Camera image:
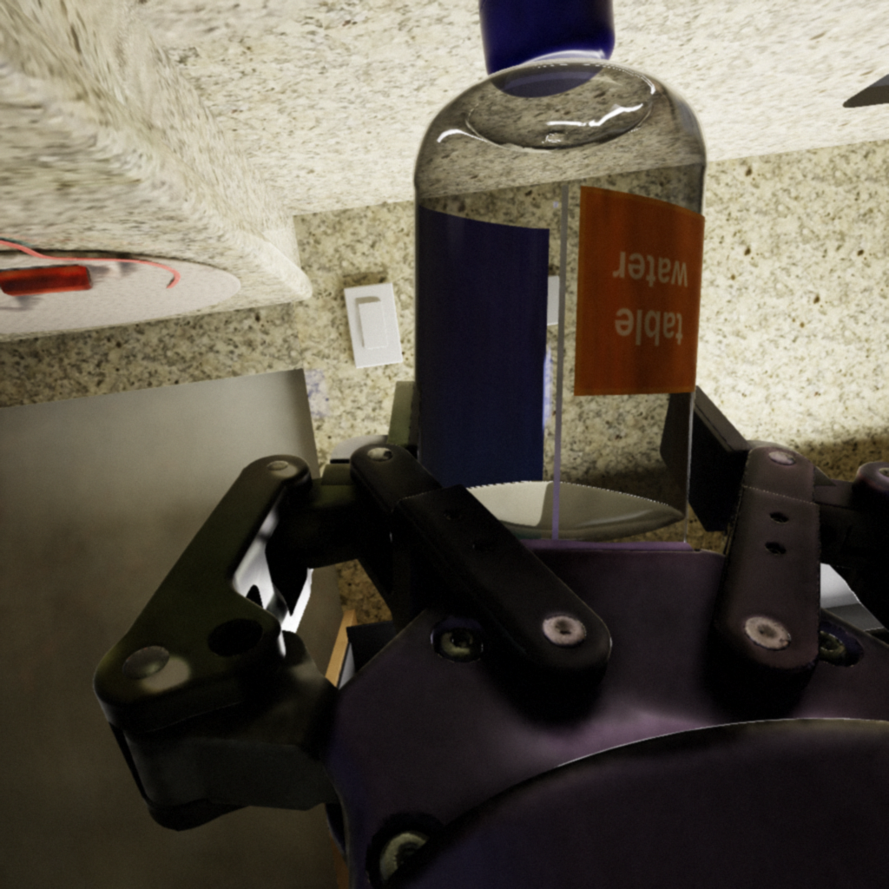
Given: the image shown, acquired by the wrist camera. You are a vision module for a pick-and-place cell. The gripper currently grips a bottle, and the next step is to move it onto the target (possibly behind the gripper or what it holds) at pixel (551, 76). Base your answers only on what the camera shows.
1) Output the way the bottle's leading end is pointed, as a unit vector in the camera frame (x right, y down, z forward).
[0.01, -0.99, -0.13]

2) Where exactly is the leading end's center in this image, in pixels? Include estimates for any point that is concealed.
[556, 110]

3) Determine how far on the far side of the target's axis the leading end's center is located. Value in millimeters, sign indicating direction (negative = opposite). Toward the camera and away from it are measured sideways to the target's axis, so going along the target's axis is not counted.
-0.1

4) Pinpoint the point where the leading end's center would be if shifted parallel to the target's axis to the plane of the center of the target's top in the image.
[553, 75]

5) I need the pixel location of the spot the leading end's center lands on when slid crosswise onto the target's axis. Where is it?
[555, 111]

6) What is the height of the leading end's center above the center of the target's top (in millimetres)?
8.0 mm

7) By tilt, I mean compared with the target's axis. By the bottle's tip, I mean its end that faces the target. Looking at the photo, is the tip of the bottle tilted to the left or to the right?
To the right.

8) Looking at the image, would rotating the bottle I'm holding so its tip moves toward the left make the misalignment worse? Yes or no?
No

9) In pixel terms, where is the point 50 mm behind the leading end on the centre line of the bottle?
[550, 321]

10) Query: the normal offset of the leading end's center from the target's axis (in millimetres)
0.4 mm
